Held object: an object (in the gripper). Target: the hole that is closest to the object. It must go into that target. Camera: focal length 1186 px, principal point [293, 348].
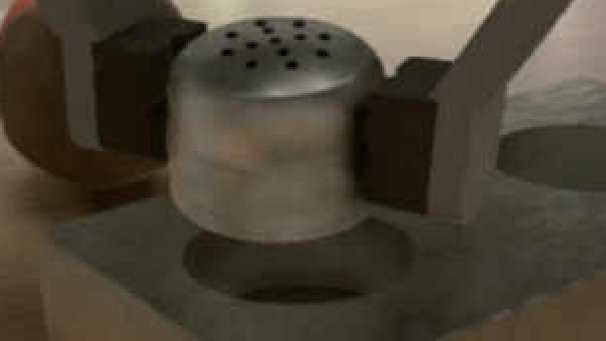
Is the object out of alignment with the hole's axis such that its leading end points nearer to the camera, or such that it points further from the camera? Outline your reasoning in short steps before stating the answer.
If it were straight, the object would be seen about 69° from end-on
It's seen about 59° from end-on
Its rear end leans 69 - 59 = 10° nearer to the camera, so its leading end points further from the camera
Answer: Further

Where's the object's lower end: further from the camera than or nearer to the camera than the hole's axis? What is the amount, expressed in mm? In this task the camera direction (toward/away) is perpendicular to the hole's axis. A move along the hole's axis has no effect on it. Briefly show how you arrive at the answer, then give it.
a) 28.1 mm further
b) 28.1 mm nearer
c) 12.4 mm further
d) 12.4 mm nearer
Leading end at [279, 181], hole at [299, 251]
Gap along the axis ≈ 6.0 mm
Pushed straight in, it lands at [280, 218]
Its miss has a component of 33.6 px further from the camera
Scale that way ≈ 2.7 px/mm
Offset = 33.6 / 2.7 = 12.4 mm
Answer: c
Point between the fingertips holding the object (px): [278, 178]
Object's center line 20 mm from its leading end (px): [276, 56]
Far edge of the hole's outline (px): [297, 207]
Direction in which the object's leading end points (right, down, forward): [0.02, 0.78, 0.63]
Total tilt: 10°
